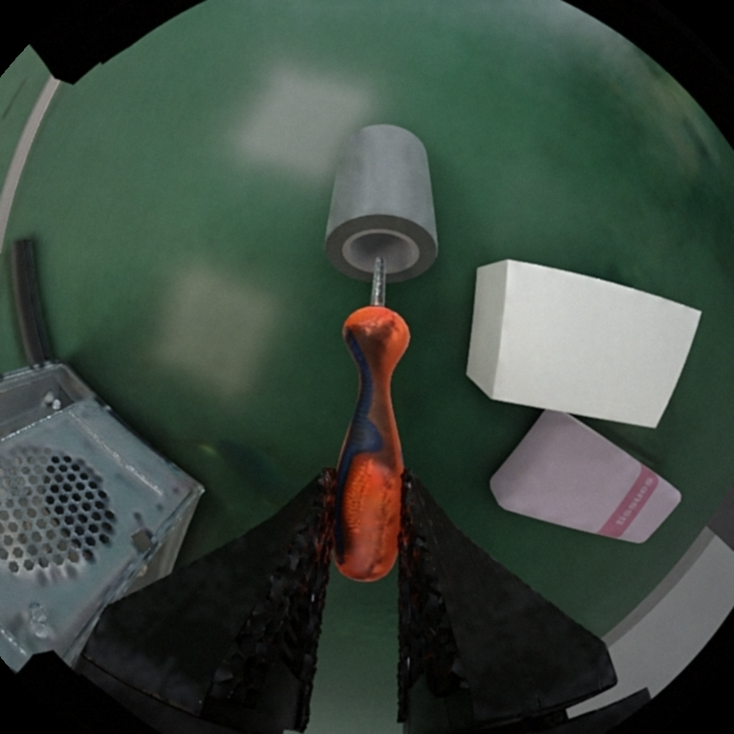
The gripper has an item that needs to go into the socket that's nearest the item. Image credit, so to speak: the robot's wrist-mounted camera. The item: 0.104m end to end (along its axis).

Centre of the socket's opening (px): (380,253)
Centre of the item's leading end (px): (380,258)
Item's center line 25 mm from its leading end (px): (376,335)
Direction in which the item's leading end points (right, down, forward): [0.05, -1.00, 0.06]
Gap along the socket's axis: 4.3 mm
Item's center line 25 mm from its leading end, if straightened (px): (378,329)
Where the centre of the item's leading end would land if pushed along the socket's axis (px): (380,248)
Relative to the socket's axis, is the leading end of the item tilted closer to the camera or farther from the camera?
Closer
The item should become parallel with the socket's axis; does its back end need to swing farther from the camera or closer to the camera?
Closer
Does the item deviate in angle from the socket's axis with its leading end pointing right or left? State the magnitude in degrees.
0.7 degrees right
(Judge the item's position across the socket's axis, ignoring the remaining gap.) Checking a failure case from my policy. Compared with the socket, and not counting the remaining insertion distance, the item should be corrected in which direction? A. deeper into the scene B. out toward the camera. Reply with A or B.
A
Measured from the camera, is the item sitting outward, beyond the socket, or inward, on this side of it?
Inward
